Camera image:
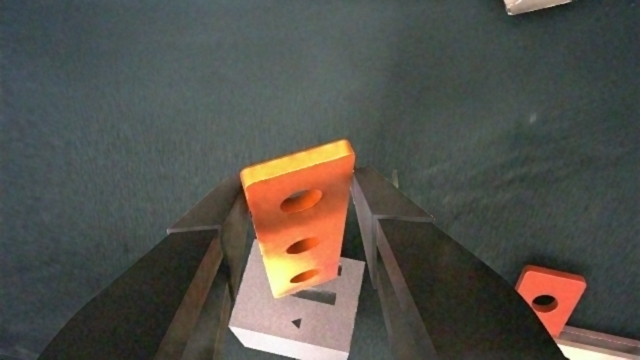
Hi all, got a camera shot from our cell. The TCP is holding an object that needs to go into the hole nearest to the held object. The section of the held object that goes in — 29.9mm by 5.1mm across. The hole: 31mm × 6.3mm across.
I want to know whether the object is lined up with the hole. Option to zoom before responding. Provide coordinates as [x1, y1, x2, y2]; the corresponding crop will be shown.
[220, 170, 380, 330]
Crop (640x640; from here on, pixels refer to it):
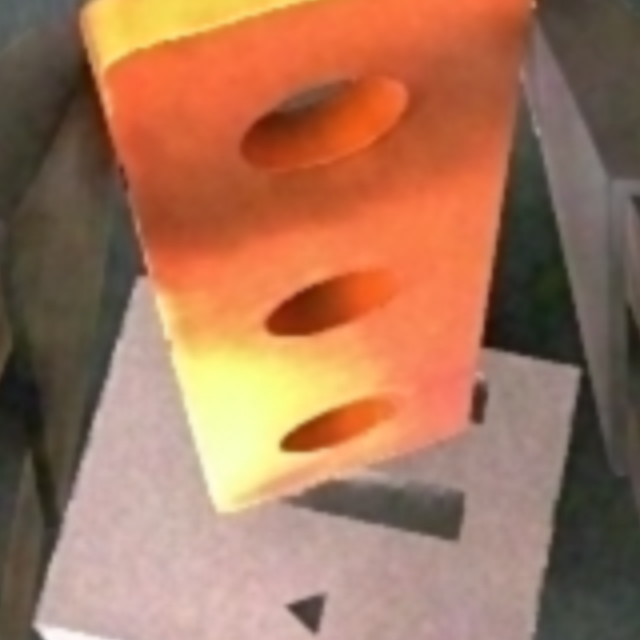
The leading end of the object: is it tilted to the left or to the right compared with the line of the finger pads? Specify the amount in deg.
3 degrees left
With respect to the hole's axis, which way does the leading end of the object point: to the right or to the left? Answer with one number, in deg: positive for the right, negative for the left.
-1
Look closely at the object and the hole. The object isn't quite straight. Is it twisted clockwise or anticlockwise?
anticlockwise
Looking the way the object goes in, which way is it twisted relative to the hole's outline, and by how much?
Counterclockwise, 32°
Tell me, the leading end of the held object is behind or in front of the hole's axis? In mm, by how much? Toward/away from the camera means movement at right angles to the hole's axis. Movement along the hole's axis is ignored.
0.3 mm in front
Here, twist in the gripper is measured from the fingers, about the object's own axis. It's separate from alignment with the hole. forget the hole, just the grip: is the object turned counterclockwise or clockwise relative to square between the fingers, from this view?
counterclockwise
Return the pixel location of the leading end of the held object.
(337, 452)
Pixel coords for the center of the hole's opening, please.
(337, 489)
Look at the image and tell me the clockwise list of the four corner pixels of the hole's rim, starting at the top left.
(220, 438), (468, 491), (458, 542), (207, 487)
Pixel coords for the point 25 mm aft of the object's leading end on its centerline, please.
(334, 382)
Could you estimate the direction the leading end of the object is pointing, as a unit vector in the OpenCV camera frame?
[-0.02, 0.48, 0.88]
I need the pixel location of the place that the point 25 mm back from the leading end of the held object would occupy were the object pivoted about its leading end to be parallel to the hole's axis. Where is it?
(330, 383)
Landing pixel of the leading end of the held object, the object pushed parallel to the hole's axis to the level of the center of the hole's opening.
(341, 492)
